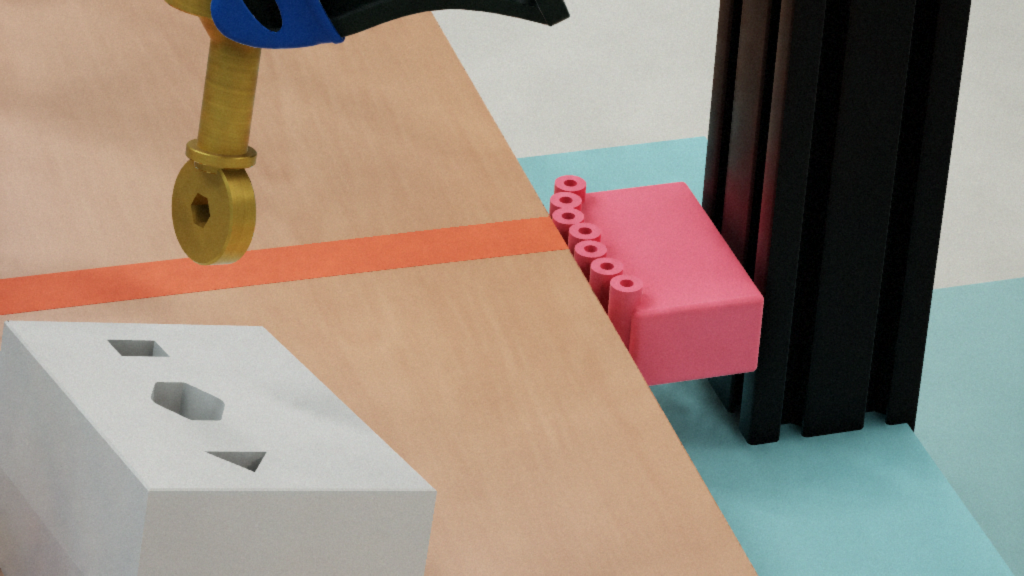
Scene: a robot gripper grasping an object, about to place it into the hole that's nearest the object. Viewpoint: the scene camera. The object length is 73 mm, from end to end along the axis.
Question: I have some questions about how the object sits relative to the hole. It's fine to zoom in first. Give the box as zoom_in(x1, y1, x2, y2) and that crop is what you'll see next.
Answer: zoom_in(0, 0, 510, 510)
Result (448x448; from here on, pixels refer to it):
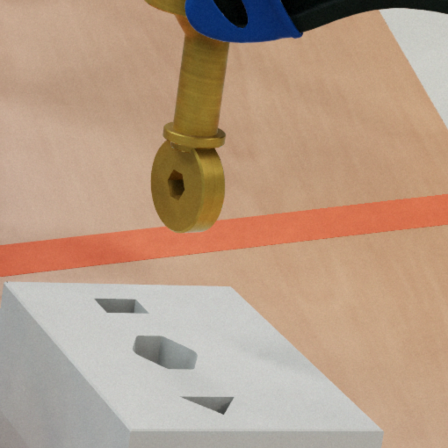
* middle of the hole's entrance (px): (165, 352)
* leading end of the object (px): (181, 230)
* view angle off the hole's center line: 72 degrees
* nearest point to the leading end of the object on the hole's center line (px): (180, 240)
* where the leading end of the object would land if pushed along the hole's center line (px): (166, 341)
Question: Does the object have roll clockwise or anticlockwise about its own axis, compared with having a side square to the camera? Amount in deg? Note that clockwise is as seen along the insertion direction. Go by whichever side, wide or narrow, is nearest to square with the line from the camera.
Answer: anticlockwise, 35 degrees
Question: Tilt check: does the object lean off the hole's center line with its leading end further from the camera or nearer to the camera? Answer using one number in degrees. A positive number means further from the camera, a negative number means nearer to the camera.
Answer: 1
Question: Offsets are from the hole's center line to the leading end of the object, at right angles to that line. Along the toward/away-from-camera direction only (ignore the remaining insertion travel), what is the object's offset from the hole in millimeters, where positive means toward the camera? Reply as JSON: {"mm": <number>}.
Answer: {"mm": -11}
